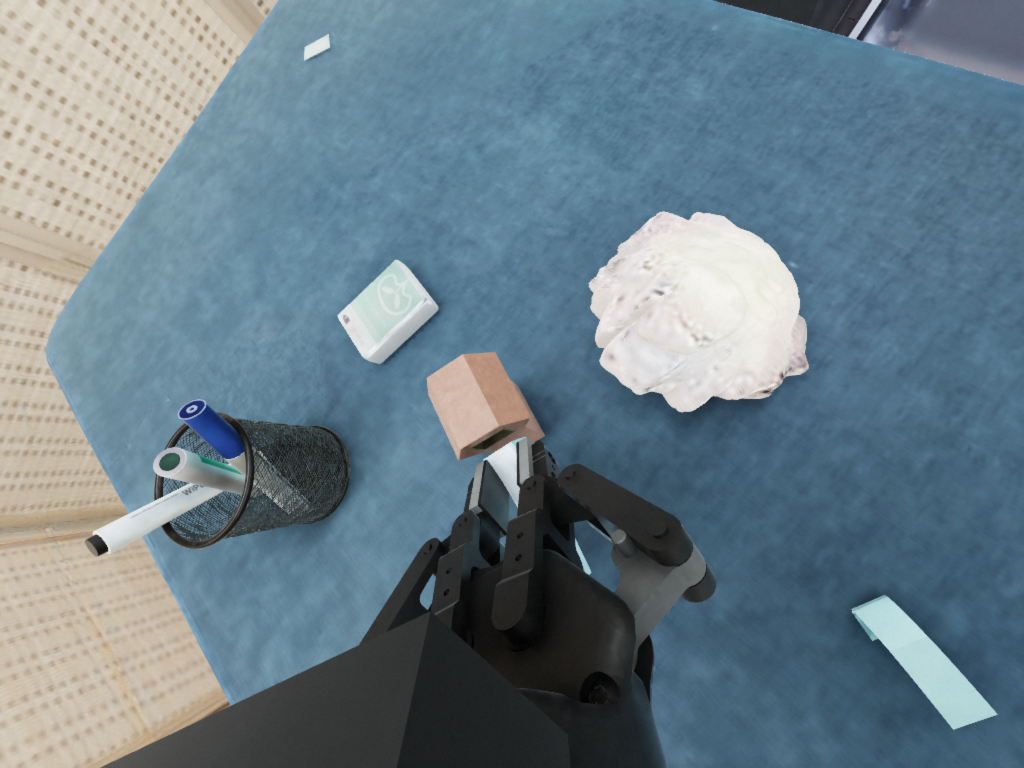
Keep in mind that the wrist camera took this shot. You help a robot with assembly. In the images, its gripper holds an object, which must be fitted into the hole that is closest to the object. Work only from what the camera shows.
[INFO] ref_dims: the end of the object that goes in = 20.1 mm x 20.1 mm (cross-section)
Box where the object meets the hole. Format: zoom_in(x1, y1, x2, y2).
zoom_in(470, 380, 580, 490)
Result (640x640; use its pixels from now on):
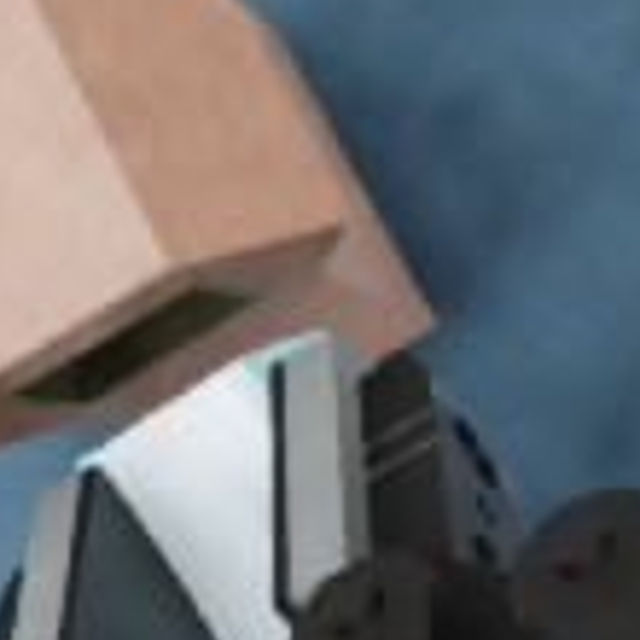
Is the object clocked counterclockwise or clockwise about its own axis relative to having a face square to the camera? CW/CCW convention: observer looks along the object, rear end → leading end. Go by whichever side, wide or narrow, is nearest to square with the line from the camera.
counterclockwise
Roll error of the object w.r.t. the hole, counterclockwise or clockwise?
counterclockwise
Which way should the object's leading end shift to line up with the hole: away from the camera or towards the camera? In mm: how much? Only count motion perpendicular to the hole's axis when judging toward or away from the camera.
Unclear from this view: somewhere between 5.0 mm towards and 7.0 mm away. I'd look again from closer, or from another side.
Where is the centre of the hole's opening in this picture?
(139, 347)
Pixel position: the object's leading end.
(205, 384)
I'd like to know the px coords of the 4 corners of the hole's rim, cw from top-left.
(6, 398), (193, 286), (261, 300), (89, 402)
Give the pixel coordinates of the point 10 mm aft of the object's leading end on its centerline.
(252, 480)
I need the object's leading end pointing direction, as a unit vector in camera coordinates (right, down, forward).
[-0.44, -0.85, 0.29]
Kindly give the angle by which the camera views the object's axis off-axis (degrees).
81
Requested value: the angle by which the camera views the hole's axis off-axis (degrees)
78
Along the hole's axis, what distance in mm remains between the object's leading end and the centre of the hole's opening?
6.5 mm
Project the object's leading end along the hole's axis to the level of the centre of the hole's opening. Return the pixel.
(175, 324)
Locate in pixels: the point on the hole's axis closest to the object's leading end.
(169, 407)
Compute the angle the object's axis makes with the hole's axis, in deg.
1
